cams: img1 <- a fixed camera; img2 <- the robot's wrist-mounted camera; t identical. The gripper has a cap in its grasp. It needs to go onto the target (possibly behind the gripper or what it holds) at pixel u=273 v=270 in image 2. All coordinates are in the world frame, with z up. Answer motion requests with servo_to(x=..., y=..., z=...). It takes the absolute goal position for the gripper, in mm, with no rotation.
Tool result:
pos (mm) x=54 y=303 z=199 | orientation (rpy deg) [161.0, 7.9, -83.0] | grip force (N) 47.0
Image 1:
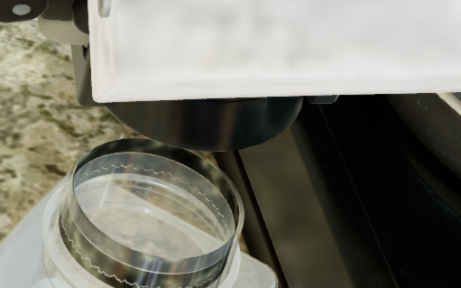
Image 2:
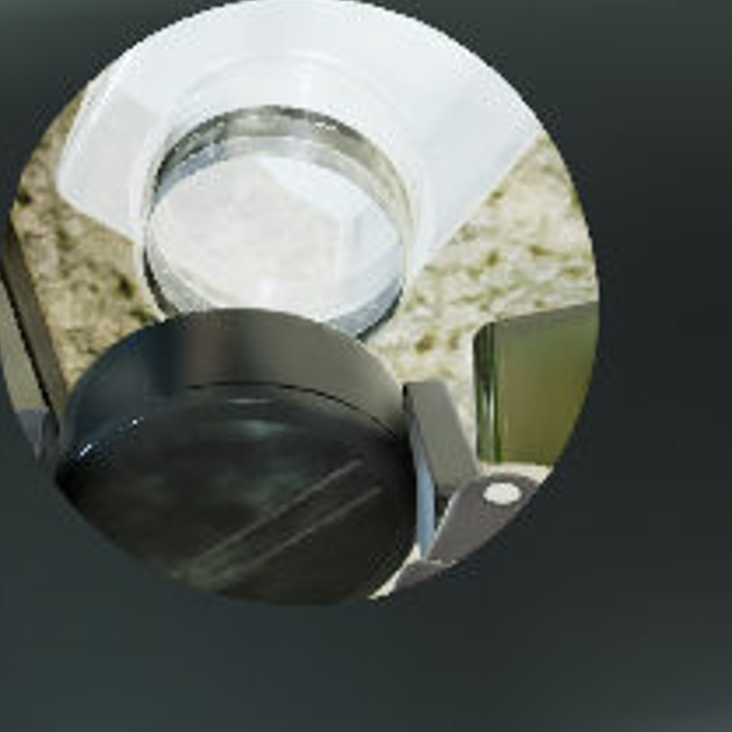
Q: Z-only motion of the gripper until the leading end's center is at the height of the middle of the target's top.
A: servo_to(x=54, y=303, z=164)

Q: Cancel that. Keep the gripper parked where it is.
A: servo_to(x=54, y=303, z=199)

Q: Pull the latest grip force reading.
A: 47.0 N
